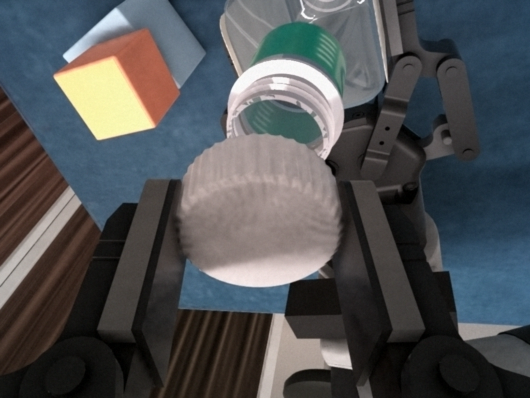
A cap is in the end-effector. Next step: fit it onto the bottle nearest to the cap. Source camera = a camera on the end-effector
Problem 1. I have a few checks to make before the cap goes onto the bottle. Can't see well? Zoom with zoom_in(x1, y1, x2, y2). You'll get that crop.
zoom_in(120, 20, 390, 290)
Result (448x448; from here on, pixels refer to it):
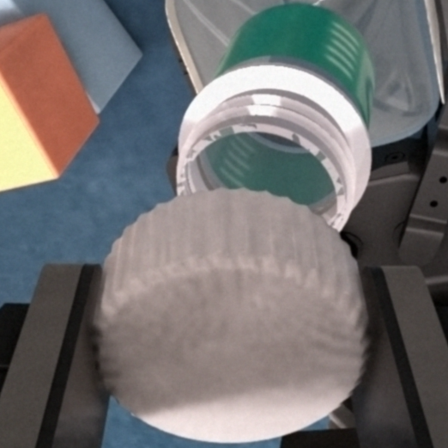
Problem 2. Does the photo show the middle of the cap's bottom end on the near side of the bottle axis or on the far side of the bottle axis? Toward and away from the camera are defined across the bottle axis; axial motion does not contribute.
near side
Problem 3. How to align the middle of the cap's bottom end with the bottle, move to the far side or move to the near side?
far side
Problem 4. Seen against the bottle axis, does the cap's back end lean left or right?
right
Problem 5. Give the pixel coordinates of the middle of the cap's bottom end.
(230, 293)
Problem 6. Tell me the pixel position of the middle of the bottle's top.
(259, 202)
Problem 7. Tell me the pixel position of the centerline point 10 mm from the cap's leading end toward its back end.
(230, 344)
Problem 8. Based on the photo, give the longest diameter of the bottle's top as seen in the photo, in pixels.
171
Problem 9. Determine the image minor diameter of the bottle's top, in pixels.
141
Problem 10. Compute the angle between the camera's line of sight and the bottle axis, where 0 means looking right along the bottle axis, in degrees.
36
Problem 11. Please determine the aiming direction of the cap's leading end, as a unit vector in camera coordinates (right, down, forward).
[-0.01, -0.68, 0.73]
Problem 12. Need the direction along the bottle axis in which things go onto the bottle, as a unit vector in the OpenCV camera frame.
[0.19, -0.67, 0.72]
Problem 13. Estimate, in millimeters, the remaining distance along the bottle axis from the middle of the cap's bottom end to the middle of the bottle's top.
27 mm
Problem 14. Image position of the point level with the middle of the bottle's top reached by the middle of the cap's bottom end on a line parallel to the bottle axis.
(261, 190)
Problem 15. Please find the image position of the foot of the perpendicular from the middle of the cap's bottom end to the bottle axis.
(228, 305)
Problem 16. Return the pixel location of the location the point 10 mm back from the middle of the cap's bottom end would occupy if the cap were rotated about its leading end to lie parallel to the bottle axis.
(215, 343)
